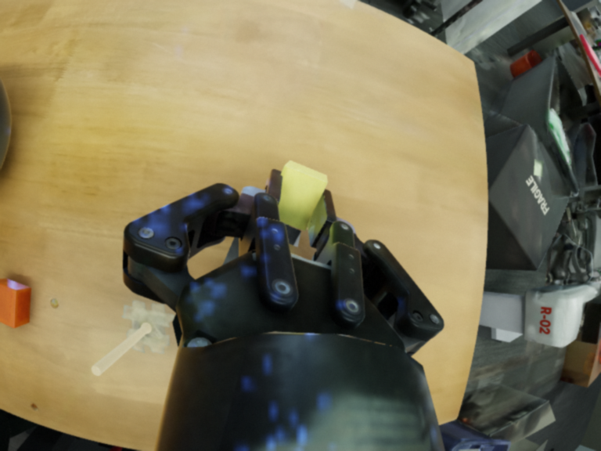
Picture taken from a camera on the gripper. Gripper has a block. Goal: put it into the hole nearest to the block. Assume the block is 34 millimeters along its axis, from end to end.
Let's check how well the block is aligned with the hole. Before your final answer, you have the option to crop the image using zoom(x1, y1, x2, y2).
zoom(210, 130, 350, 270)
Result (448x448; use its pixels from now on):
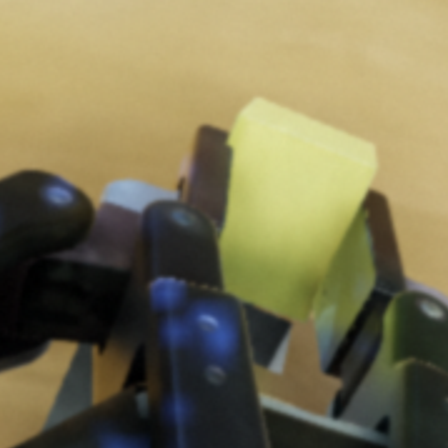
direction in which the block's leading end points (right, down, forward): [-0.39, 0.87, 0.32]
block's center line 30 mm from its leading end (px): (305, 146)
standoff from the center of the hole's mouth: 11.0 mm
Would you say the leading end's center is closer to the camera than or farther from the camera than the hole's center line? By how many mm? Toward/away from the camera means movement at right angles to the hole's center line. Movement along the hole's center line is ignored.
closer, 1.6 mm
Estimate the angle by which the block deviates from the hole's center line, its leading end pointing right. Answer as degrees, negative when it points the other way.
+3.8
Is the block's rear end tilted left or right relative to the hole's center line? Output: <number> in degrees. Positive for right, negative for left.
-3.8
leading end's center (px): (248, 279)
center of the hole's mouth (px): (224, 320)
